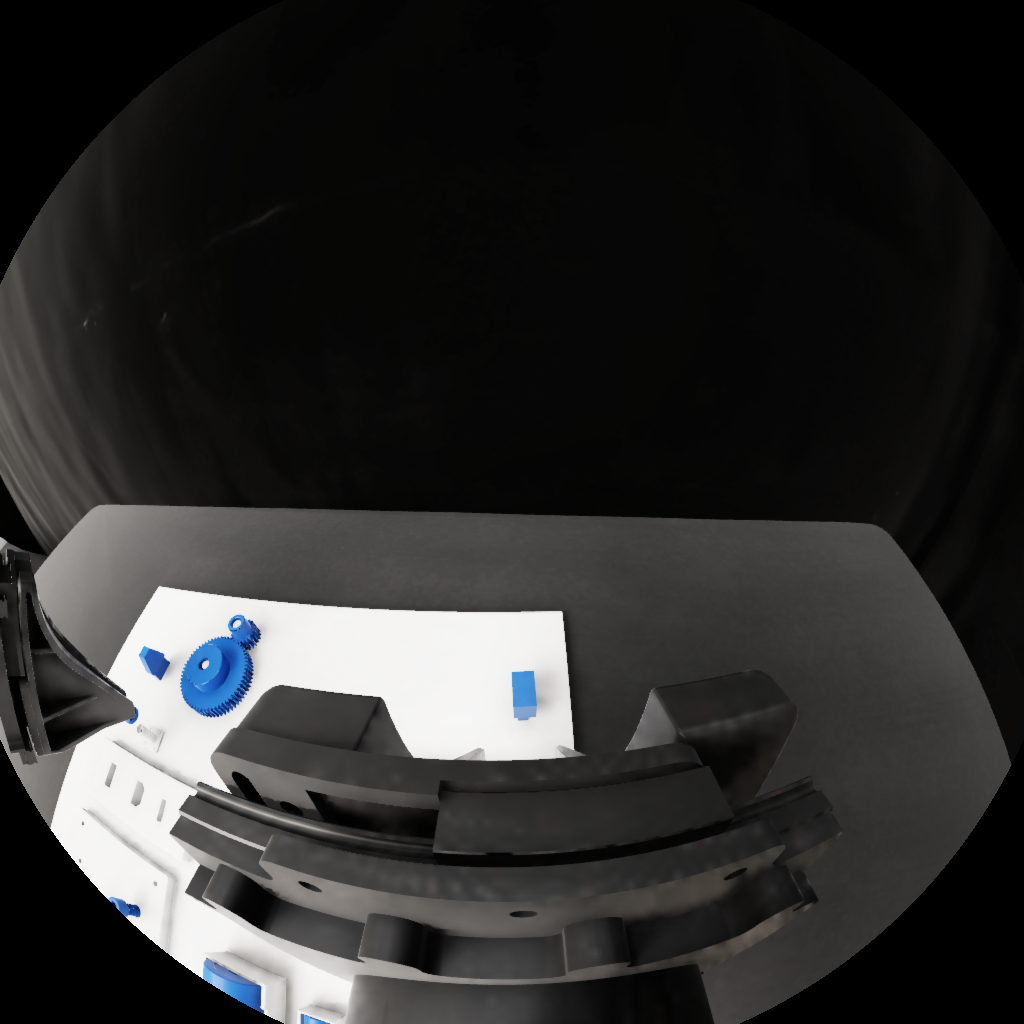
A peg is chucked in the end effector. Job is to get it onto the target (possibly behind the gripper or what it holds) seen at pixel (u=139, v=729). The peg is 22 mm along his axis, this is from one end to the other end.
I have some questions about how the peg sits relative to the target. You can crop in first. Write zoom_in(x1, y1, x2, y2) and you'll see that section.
zoom_in(90, 690, 190, 790)
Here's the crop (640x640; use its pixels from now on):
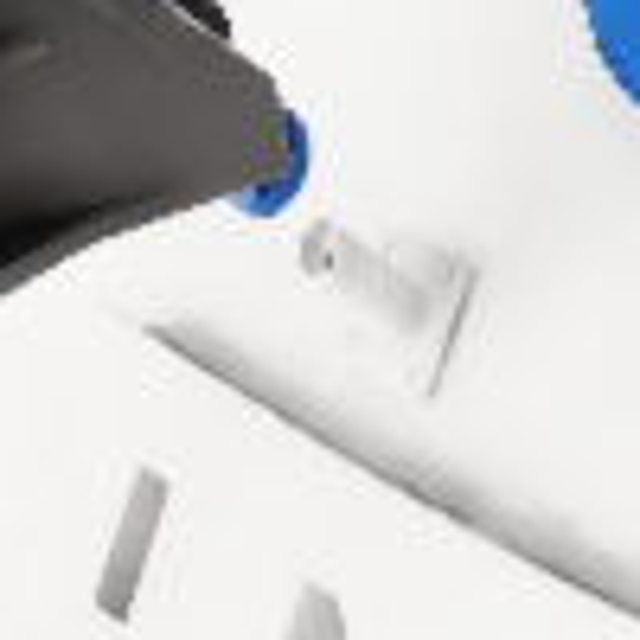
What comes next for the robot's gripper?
Swing the peg's upper end 4 degrees toward the bottom of the picture, pivoting on its leading end. Move the peg 5.2 mm toward the bottom of the picture and 7.6 mm nearer to the camera. Then guide it straight on.
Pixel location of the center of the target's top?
(316, 250)
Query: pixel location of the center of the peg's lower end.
(272, 166)
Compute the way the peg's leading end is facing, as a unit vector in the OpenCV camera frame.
[0.00, 0.82, 0.57]
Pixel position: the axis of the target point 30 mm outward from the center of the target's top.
(131, 112)
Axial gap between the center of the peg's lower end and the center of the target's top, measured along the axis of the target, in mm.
5.0 mm
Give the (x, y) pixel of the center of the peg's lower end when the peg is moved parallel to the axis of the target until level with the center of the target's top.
(301, 188)
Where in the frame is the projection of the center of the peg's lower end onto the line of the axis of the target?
(287, 229)
